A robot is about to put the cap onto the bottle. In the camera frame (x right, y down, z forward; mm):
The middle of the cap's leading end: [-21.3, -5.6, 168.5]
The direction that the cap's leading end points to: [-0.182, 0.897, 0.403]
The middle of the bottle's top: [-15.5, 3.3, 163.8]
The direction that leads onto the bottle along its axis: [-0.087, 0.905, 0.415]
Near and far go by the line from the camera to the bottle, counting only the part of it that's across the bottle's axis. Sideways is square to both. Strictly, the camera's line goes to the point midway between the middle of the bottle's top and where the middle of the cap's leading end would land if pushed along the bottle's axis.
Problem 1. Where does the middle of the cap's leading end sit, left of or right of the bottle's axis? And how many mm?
left, 5.7 mm
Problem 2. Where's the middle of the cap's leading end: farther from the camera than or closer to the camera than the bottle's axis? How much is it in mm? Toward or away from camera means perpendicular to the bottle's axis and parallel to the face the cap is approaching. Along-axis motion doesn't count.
farther, 8.5 mm
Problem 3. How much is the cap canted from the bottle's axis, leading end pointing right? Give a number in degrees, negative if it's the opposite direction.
-5.5
